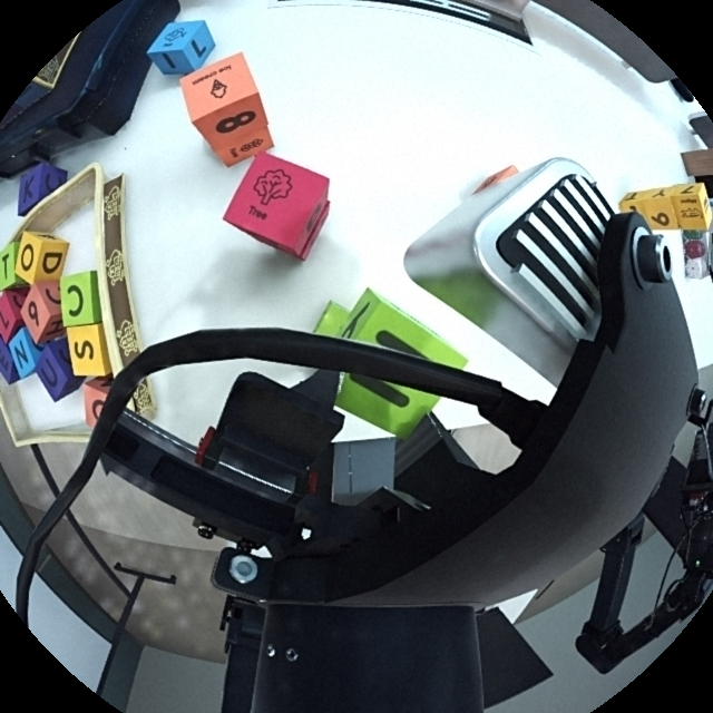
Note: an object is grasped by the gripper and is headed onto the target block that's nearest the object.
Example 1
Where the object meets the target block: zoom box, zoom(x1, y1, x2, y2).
zoom(250, 220, 460, 430)
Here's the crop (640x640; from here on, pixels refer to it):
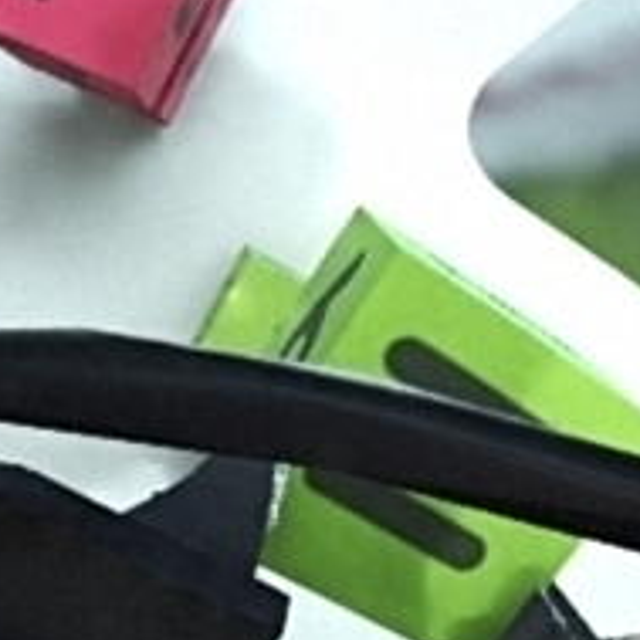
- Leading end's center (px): [394, 379]
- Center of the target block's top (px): [289, 384]
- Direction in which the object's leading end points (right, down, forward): [-0.08, -0.35, 0.94]
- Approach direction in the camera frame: [-0.12, -0.25, 0.96]
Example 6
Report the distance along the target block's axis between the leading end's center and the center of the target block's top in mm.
Can't tell exactly from nearly end-on: roughly 44 to 68 mm. A side view would help.
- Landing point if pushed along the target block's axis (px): [349, 330]
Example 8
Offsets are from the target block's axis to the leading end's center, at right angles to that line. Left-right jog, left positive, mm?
16 mm
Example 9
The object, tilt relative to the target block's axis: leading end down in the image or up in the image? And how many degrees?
6° up
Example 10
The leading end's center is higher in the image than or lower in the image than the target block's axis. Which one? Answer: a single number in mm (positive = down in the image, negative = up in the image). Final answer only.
-14
